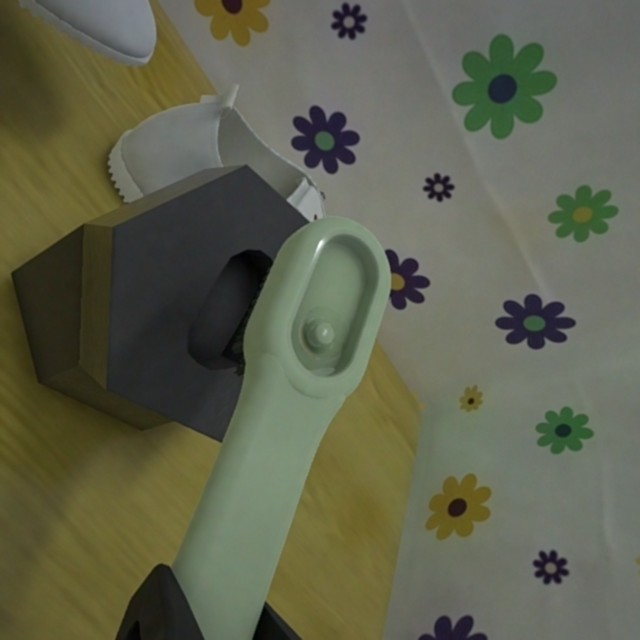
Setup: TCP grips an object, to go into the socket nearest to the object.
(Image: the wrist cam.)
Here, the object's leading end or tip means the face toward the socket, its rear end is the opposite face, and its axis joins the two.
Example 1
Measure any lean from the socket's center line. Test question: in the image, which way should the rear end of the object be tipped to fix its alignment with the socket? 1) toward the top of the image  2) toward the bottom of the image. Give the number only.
2
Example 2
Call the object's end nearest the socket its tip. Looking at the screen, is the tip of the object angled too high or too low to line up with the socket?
Too low
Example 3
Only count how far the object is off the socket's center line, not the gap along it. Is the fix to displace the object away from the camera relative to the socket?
Yes
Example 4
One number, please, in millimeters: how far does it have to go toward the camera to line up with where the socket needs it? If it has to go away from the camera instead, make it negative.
-2.9 mm
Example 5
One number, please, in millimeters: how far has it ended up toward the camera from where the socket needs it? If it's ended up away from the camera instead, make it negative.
+2.9 mm
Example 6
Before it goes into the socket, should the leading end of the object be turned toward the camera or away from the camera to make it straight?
toward
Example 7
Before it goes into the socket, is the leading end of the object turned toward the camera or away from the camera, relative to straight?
away
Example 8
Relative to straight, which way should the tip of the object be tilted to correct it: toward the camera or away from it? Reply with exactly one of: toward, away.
toward
